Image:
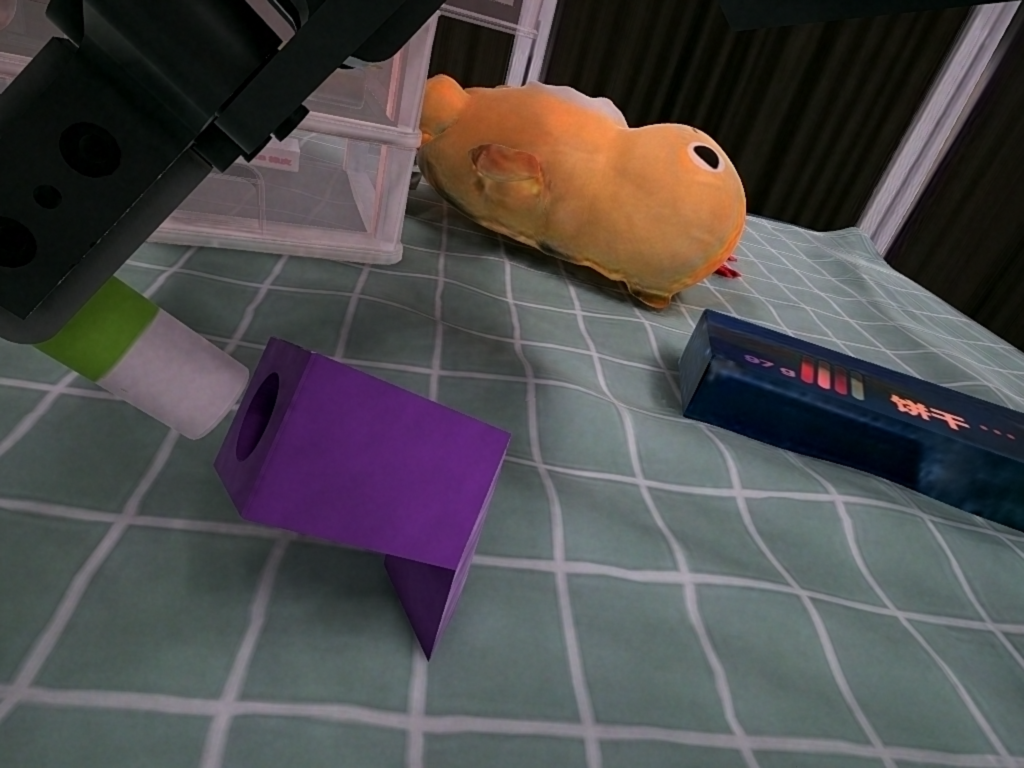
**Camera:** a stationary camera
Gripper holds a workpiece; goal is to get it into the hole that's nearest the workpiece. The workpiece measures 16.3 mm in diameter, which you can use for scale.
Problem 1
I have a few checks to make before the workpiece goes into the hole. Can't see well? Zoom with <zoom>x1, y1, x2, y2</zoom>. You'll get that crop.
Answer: <zoom>10, 250, 380, 620</zoom>
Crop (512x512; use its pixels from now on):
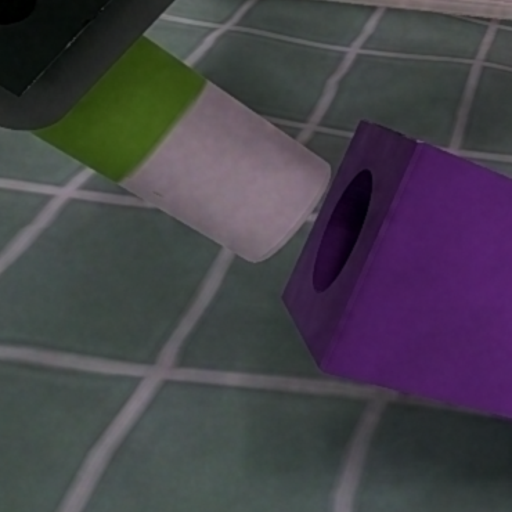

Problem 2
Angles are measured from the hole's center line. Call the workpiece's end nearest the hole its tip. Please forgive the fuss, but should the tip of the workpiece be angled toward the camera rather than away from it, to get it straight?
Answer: Yes

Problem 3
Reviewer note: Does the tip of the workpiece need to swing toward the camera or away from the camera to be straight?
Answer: The tip needs to swing 3° toward the camera.
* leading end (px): [293, 213]
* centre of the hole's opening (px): [342, 229]
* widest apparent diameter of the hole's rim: 134 px
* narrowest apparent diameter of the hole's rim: 34 px
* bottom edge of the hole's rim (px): [316, 292]
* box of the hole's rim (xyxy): [312, 169, 372, 292]
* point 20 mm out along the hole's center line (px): [188, 178]
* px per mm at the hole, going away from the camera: 1.8
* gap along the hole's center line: 6.7 mm
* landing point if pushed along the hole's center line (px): [342, 230]
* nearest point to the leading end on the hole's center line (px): [293, 213]
